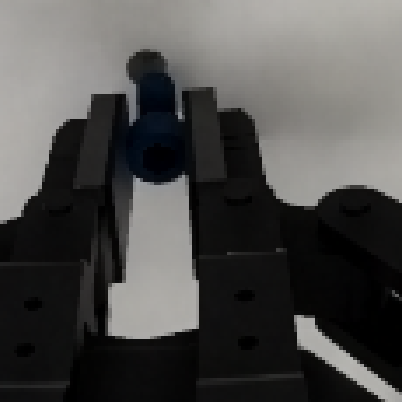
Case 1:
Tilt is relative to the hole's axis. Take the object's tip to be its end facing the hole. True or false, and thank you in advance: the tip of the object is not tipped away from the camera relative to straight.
True

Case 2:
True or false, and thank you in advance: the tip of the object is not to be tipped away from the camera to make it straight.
False

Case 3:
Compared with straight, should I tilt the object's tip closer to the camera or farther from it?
Farther from the camera.

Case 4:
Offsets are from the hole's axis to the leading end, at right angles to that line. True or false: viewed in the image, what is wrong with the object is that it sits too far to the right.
True

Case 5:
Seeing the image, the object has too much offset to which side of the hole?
The right

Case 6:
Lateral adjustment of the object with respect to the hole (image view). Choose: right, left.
Left

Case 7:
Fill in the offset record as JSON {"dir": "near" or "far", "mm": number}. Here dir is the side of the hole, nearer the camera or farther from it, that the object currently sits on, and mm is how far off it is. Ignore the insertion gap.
{"dir": "far", "mm": 4.1}
